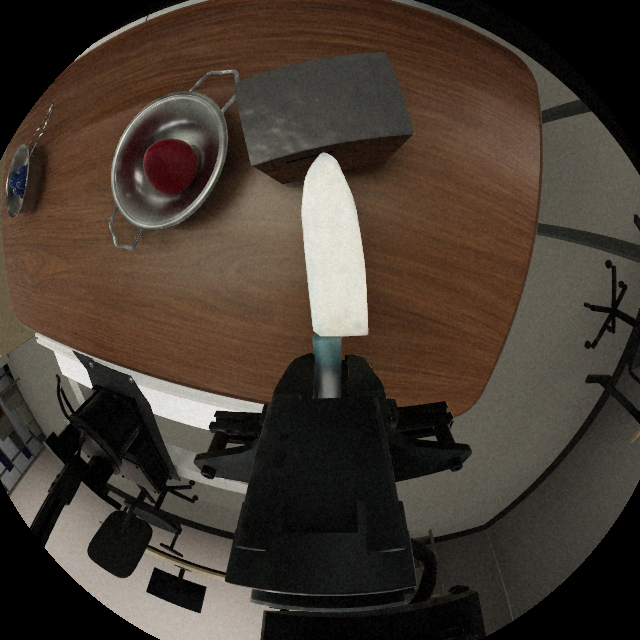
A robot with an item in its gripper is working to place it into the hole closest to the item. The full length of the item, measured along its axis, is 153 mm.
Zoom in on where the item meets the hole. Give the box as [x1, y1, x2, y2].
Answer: [200, 60, 480, 340]
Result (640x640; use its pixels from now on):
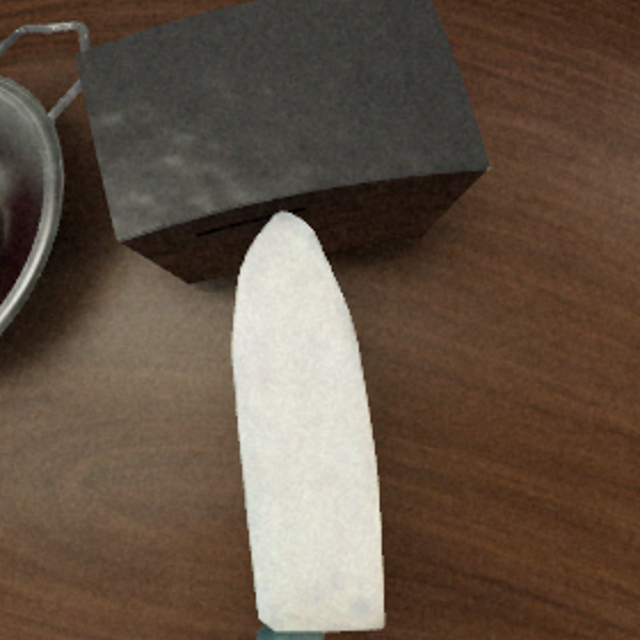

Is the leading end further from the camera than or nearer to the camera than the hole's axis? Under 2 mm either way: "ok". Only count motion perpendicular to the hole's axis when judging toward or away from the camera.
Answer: nearer

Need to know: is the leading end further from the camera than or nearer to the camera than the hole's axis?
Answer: nearer

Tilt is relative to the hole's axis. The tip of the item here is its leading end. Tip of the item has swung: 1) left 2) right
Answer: 2

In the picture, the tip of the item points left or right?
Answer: right
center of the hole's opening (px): [249, 221]
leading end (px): [284, 211]
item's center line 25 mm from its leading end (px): [293, 339]
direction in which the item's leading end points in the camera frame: [-0.07, -0.92, -0.38]
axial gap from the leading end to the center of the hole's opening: 2.2 mm
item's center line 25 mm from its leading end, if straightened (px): [314, 336]
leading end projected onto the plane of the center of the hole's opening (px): [281, 201]
